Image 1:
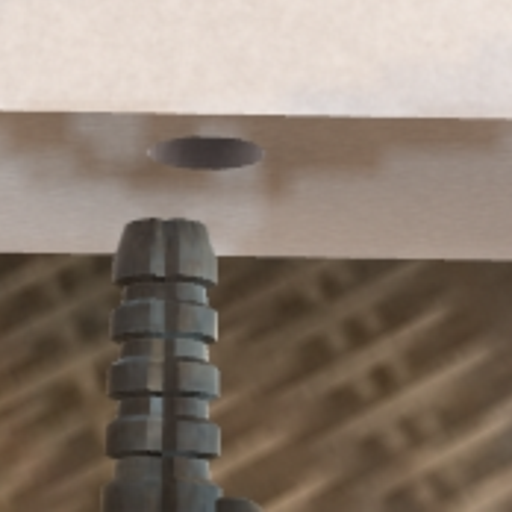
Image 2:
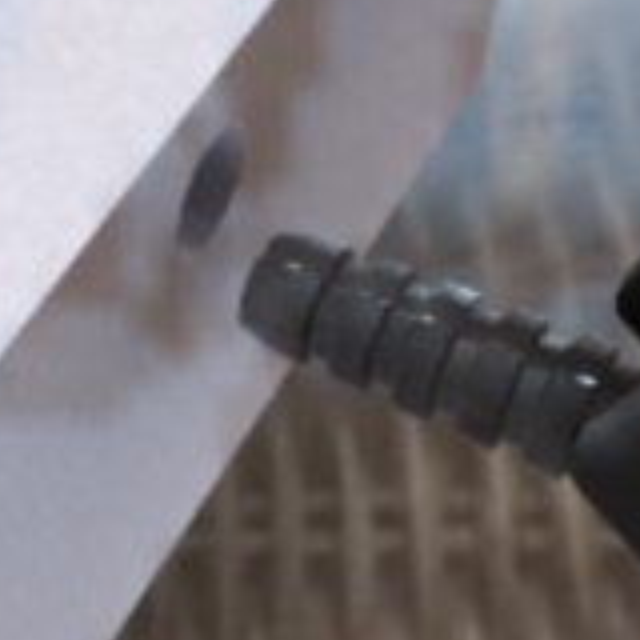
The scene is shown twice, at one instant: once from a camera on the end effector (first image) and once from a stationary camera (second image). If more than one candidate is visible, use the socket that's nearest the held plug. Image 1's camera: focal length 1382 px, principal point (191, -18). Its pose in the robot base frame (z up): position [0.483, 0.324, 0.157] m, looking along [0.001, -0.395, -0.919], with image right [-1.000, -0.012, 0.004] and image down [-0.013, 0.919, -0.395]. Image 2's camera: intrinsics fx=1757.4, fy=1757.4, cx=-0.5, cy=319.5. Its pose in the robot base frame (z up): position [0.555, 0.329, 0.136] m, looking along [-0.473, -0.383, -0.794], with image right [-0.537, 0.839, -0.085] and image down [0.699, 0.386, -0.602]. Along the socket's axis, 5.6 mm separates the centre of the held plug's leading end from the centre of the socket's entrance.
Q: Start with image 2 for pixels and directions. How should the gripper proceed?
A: Shift the held plug 4.5 mm toward the top of the picture. Then push it straight in.
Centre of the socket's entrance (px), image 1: (206, 153)
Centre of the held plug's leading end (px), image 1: (165, 224)
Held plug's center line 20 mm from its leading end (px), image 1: (161, 468)
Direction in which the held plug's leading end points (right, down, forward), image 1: [0.01, -0.91, 0.41]
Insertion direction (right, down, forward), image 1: [0.01, -0.92, 0.40]
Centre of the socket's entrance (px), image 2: (211, 190)
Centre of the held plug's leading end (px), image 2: (258, 279)
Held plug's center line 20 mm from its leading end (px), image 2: (534, 391)
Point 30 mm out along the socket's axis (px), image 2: (627, 358)
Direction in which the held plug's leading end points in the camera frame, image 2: [-0.84, -0.38, 0.39]
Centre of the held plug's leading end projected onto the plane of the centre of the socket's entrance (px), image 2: (187, 249)
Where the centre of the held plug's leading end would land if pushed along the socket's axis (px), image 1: (166, 162)
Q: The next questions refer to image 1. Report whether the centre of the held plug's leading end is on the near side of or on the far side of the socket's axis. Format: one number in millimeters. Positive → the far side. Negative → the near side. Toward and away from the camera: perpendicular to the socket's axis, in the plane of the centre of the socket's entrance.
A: +2.8
